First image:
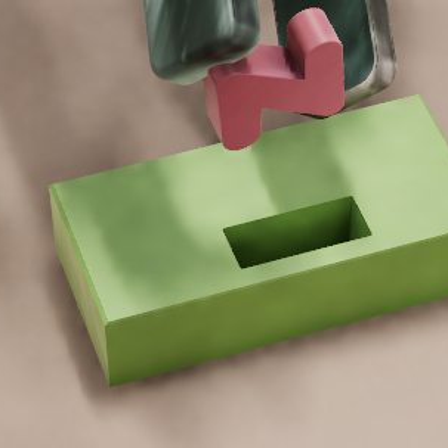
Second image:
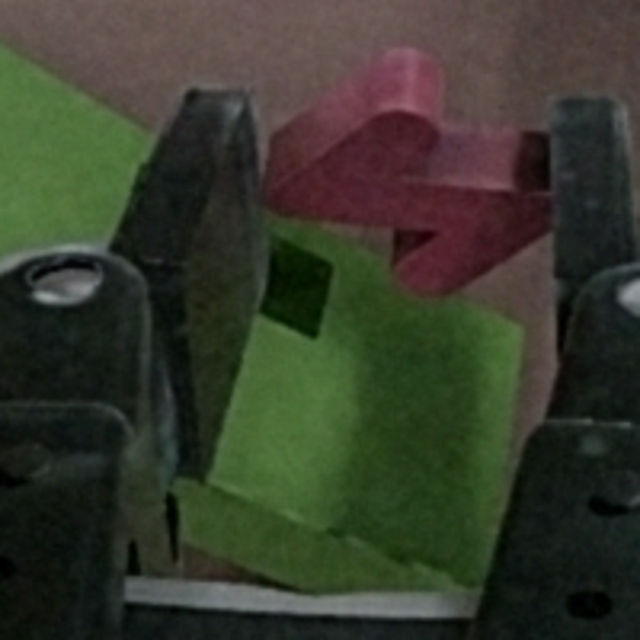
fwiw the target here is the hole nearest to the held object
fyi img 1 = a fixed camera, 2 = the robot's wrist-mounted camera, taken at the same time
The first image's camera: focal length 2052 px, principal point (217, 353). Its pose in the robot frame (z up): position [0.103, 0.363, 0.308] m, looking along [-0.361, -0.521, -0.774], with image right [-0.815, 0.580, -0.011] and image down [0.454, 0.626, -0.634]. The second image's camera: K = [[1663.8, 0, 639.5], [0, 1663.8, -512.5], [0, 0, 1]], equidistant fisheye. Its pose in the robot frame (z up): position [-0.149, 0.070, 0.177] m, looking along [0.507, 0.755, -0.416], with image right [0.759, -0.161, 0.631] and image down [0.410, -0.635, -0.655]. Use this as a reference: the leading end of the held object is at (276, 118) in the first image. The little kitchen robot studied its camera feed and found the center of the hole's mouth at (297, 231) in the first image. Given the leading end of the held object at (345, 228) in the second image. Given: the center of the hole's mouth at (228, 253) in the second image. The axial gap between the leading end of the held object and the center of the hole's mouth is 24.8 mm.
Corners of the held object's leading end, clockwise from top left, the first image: (211, 121), (324, 81), (341, 114), (227, 155)
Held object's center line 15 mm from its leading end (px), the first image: (273, 67)
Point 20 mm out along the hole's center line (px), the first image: (299, 158)
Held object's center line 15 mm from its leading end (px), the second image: (440, 161)
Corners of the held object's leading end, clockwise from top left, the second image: (262, 147), (430, 244), (428, 305), (252, 208)
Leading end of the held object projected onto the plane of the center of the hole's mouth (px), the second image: (231, 308)
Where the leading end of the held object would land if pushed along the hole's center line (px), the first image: (275, 210)
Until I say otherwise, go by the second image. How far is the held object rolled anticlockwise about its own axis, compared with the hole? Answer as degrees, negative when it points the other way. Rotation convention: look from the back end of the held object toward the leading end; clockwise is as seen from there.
+3
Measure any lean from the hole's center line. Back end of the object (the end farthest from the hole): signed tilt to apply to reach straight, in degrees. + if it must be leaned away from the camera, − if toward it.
-10°
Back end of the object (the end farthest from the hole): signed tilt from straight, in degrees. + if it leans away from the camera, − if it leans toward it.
10°
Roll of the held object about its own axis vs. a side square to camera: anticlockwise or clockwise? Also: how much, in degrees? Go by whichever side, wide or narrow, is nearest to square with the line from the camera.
36° anticlockwise
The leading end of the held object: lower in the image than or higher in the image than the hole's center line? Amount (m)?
0.0053 m lower
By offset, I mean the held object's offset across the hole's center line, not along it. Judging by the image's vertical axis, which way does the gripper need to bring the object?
Up
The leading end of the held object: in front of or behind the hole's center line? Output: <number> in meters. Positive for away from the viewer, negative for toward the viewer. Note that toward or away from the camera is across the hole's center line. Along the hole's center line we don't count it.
-0.0046
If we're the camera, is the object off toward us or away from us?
toward us
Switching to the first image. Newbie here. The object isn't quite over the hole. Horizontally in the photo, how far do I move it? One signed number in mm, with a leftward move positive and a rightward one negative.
-4.4 mm
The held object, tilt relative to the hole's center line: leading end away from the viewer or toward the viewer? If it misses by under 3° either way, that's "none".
Away
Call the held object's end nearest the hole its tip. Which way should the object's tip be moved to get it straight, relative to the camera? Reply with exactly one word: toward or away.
toward
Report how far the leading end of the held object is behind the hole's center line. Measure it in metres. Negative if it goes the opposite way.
+0.0055
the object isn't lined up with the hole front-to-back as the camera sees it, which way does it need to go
forward, toward the camera
